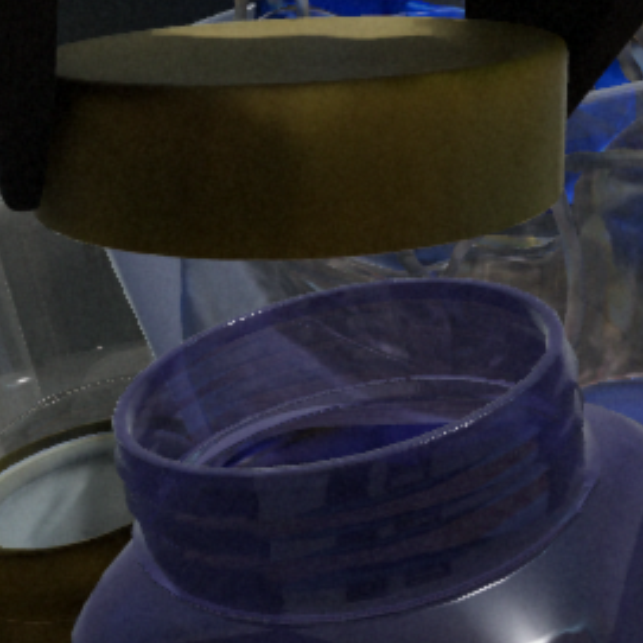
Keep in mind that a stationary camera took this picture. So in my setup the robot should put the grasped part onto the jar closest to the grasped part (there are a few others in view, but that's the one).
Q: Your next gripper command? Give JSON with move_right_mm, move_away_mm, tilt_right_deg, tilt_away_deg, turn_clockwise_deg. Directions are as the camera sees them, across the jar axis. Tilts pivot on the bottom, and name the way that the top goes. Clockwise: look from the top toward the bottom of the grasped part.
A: {"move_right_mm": -0.3, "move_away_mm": -0.4, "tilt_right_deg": -11, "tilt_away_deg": -1, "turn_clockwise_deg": 0}

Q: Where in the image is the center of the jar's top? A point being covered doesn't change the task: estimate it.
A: [330, 362]

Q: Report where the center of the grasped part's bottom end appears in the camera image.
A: [292, 188]

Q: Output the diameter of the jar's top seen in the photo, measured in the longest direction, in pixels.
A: 463

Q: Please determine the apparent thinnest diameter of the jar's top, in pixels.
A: 176

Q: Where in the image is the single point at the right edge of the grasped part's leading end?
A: [555, 175]

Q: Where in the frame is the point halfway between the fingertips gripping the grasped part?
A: [272, 152]

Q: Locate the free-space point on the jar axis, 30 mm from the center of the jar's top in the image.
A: [270, 108]

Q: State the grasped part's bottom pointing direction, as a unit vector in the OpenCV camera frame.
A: [0.05, 0.95, 0.31]

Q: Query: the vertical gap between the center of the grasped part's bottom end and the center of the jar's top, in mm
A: 20.8

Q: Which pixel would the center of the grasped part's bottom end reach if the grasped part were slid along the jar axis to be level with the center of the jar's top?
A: [332, 360]
